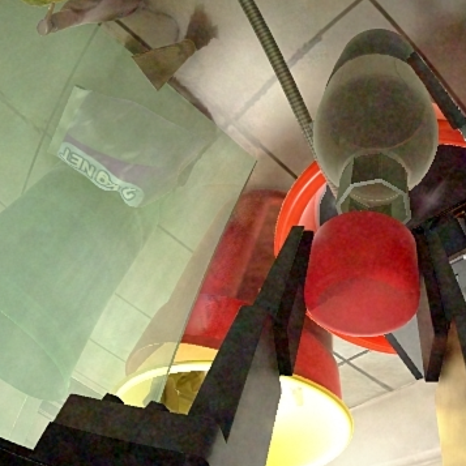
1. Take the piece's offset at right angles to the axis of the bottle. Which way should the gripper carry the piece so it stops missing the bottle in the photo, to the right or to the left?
It should carry it to the right.
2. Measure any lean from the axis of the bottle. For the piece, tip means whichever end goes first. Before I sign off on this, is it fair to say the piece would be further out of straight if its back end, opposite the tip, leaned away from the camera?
Yes
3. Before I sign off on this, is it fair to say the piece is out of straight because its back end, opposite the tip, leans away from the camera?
Yes
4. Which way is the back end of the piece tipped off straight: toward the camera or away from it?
The back end is tipped away from the camera.
